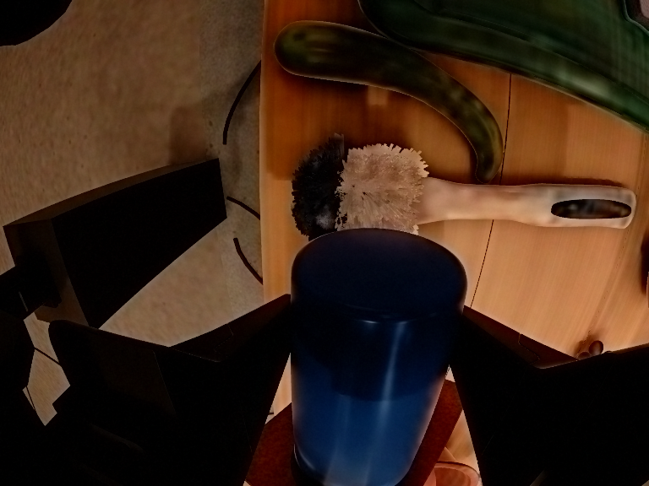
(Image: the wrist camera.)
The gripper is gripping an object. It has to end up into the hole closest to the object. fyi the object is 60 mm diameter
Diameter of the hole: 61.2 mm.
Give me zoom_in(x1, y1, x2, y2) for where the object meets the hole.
zoom_in(160, 116, 530, 486)
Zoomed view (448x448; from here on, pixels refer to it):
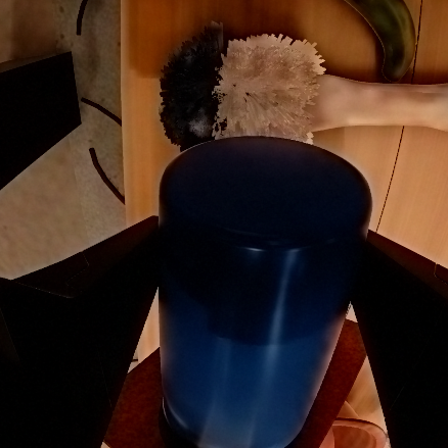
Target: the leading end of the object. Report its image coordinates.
(236, 398)
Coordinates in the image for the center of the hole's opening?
(227, 415)
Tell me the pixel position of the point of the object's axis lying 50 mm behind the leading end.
(248, 327)
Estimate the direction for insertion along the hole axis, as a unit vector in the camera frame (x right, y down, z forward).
[0.01, 0.93, 0.37]
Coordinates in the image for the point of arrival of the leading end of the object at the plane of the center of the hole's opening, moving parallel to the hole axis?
(234, 416)
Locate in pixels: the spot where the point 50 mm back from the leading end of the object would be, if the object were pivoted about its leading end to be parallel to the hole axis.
(244, 321)
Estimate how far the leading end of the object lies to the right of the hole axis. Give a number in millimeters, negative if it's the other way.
2.8
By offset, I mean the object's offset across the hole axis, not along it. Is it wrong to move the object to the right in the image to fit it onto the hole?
Yes
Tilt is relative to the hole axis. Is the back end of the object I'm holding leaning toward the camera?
Yes.
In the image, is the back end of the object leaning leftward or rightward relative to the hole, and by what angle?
Rightward, 2°
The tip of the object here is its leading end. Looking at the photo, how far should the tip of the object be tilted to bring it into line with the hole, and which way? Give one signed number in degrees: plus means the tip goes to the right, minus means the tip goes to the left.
2°
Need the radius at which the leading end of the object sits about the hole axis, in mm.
2.8 mm
